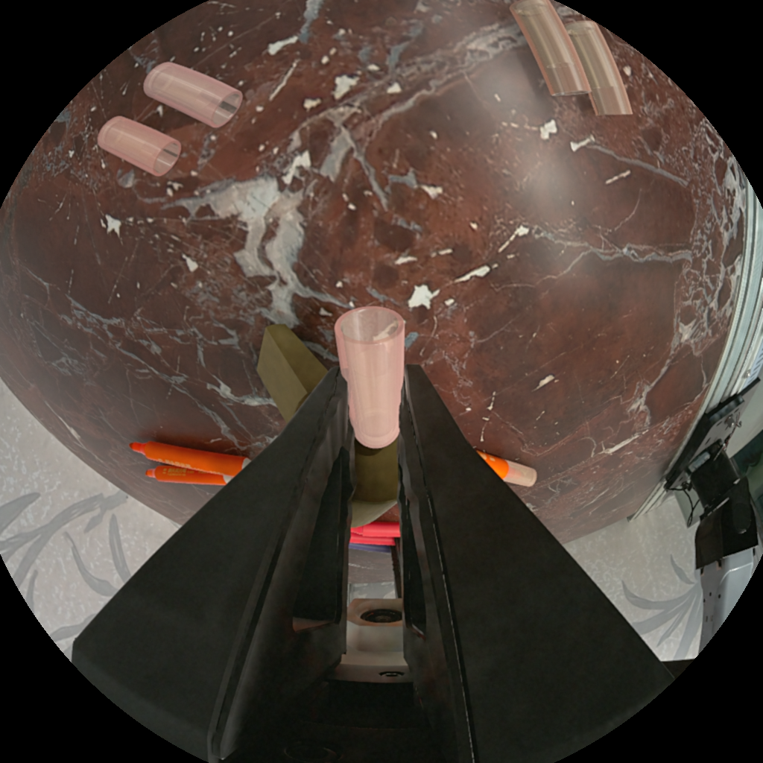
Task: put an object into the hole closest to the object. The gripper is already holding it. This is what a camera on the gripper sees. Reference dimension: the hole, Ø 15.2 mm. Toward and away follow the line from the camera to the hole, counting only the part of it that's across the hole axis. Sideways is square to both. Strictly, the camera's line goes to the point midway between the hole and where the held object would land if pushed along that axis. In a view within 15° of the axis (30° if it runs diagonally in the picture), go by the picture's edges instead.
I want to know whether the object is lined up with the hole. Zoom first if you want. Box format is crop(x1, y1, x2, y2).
crop(280, 300, 550, 570)
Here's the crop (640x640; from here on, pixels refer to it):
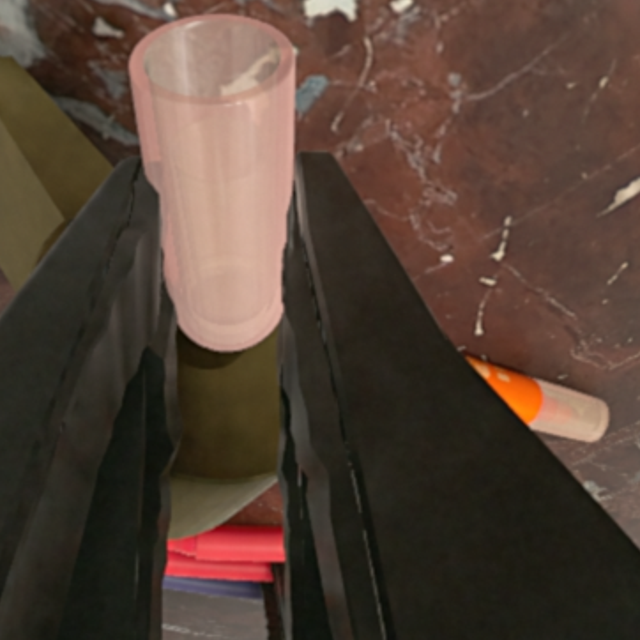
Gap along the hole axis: 9.5 mm
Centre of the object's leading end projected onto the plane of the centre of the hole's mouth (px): [199, 341]
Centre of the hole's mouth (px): [198, 320]

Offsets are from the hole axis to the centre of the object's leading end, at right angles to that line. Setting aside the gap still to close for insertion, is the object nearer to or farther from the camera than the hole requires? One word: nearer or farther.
nearer

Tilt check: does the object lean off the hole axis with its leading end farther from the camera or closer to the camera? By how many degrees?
Farther, 15°
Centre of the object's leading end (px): [228, 301]

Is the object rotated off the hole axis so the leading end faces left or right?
Right

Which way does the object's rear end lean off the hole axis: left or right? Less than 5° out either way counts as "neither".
Left
